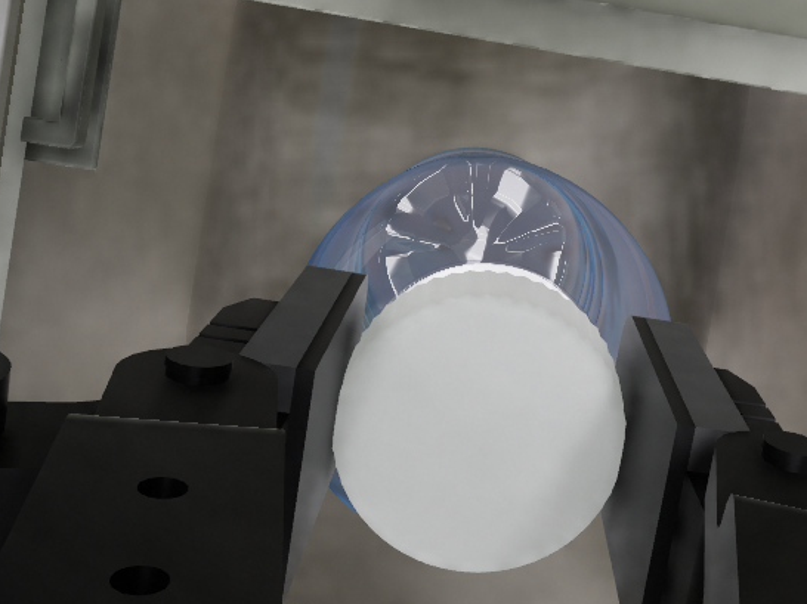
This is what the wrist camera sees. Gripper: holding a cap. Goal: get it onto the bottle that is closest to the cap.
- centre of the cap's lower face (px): (481, 403)
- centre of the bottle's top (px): (482, 386)
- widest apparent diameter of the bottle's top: 257 px
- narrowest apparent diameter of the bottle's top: 248 px
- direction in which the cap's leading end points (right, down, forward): [-0.05, -0.18, 0.98]
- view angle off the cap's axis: 21 deg
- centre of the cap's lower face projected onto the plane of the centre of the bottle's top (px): (480, 387)
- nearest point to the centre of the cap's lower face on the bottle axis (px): (483, 402)

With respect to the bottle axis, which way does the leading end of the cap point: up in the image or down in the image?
up

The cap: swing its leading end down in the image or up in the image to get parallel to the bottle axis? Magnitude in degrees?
7 deg down

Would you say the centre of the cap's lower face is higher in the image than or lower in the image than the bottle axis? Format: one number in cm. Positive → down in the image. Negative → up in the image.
0.0
